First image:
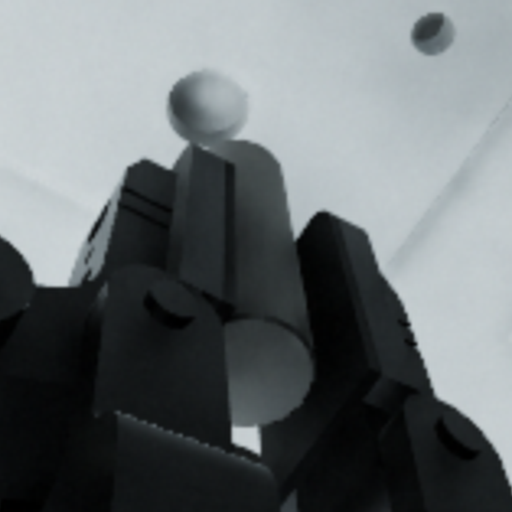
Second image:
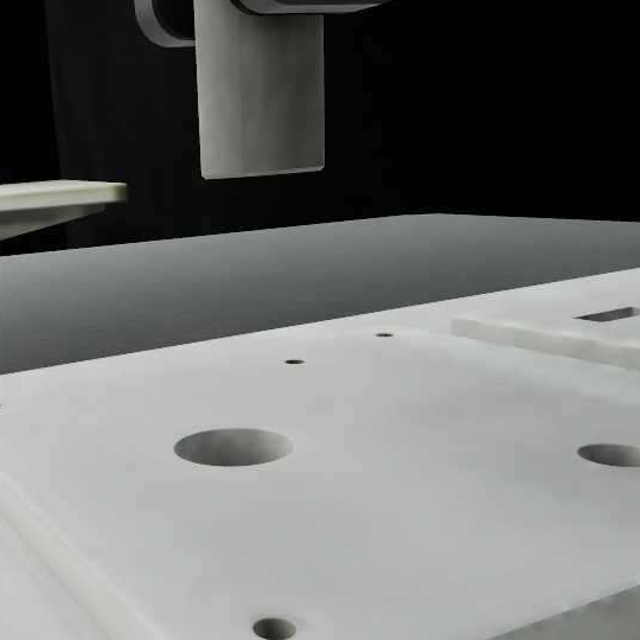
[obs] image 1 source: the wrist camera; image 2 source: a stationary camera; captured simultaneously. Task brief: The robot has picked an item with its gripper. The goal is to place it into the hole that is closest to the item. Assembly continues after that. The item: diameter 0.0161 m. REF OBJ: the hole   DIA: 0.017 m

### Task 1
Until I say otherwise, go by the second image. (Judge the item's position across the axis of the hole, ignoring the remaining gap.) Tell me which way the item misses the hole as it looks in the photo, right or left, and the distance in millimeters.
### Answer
Right, 5 millimeters

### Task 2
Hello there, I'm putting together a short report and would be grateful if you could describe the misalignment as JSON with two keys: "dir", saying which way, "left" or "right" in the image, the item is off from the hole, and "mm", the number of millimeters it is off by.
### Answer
{"dir": "right", "mm": 5}
